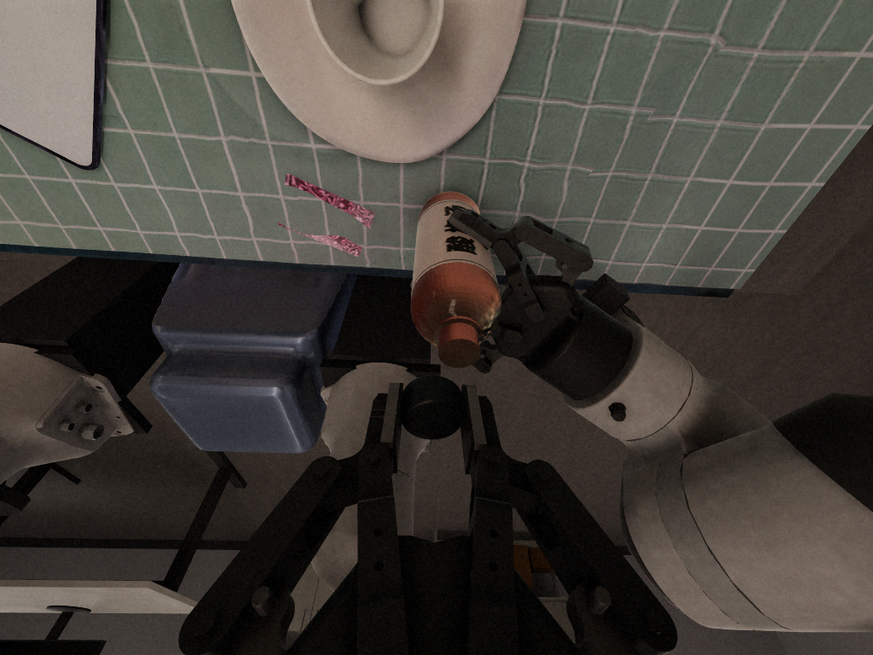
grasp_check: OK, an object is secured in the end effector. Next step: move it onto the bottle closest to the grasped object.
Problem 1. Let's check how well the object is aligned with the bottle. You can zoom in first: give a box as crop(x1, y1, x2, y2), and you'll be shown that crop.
crop(340, 320, 480, 460)
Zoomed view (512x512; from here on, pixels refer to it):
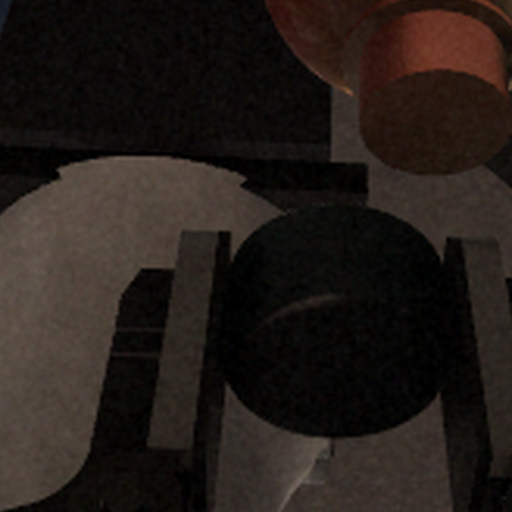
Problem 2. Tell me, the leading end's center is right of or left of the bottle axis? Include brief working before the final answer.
Leading end at (336, 281), bottle at (436, 125)
Gap along the axis ≈ 31.3 mm
Pushed straight on, it lands at (338, 122)
Its miss has a component of 98.2 px left
Scale that way ≈ 6.16 px/mm
Offset = 98.2 / 6.16 = 15.9 mm
=> left
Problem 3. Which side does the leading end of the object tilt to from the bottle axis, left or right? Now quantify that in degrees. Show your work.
Leading end at (336, 281)
10 mm back along its center line: (336, 335)
If it were straight, that would be at (336, 341)
The difference has a component of 0.6 px right
At about 7.32 px/mm, that's 0.6 / 7.32 = 0.1 mm
Its back end leans asin(0.1 / 10) = 1° that way, so its leading end points left
=> left, 1°
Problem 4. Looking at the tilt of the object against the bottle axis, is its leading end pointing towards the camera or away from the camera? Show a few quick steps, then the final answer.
Leading end at (336, 281)
10 mm back along its center line: (336, 335)
If it were straight, that would be at (336, 341)
The difference has a component of 5.0 px towards the camera
At about 4.21 px/mm, that's 5.0 / 4.21 = 1.2 mm
Its back end leans asin(1.2 / 10) = 7° that way, so its leading end points away from the camera
=> away
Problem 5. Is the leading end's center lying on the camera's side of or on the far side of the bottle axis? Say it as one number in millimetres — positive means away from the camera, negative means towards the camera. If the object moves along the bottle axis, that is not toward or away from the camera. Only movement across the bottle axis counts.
-1.4
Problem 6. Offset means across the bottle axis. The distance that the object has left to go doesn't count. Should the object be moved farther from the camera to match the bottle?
Yes
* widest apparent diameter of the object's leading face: 214 px
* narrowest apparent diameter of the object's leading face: 149 px
